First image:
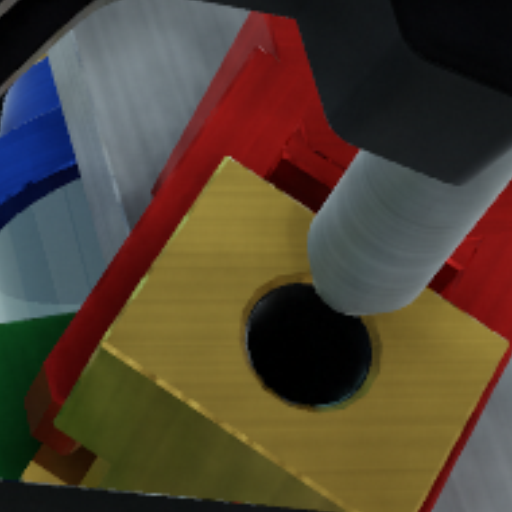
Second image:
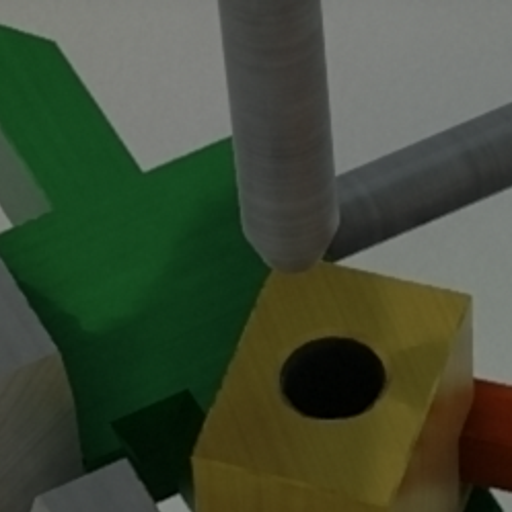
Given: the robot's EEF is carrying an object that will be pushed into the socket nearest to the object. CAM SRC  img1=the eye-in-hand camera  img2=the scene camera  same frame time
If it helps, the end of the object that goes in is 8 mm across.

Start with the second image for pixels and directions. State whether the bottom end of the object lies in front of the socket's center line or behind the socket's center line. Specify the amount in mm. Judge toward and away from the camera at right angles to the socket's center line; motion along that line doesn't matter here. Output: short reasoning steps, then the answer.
The second image: bottom at [293, 252], socket at [331, 375]
The first image: bottom at [349, 279], socket at [310, 342]
Let g be the gap along the axis, d the offset away from the second image's camera, and s the offset to the right in the second image
s ≈ -2.8 mm
In the second image it looks 10.4 mm out along the axis: 0.61 g + 0.79 d + 0.01 s = 10.4
In the first image it looks 4.7 mm out along the axis: 0.51 g - 0.36 d + 0.78 s = 4.7
Solving: g = 14.8 mm, d = 1.8 mm
So: Behind, 1.8 mm
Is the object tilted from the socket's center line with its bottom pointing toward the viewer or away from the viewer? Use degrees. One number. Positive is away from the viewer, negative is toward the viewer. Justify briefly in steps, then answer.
Bottom at [293, 252]
20 mm back along its center line: [277, 89]
If it were straight, that would be at [285, 91]
The difference has a component of 2.7 px away from the viewer
At about 9.46 px/mm, that's 2.7 / 9.46 = 0.3 mm
Its rear end leans asin(0.3 / 20) = 1° that way, so its bottom points toward the viewer
So: -1
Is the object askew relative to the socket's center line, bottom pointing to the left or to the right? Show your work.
Bottom at [293, 252]
20 mm back along its center line: [277, 89]
If it were straight, that would be at [285, 91]
The difference has a component of 7.3 px to the left
At about 12.61 px/mm, that's 7.3 / 12.61 = 0.6 mm
Its rear end leans asin(0.6 / 20) = 2° that way, so its bottom points to the right
So: Right
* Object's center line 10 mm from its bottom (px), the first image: [399, 211]
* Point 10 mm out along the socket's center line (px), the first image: [356, 280]
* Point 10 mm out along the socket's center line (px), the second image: [328, 302]
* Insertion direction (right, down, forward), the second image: [0.04, 0.55, 0.83]
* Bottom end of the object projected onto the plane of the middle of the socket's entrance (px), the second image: [299, 360]
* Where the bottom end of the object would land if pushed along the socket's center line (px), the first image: [280, 372]
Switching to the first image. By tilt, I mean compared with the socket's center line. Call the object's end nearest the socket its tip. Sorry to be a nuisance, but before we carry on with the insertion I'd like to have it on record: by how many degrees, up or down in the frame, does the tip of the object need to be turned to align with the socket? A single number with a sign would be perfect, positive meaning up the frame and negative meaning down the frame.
-2°
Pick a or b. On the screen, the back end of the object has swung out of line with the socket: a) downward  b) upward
a
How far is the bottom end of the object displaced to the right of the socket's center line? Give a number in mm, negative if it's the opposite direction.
-2.1
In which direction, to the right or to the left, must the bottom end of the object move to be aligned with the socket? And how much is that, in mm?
Right, 2.1 mm
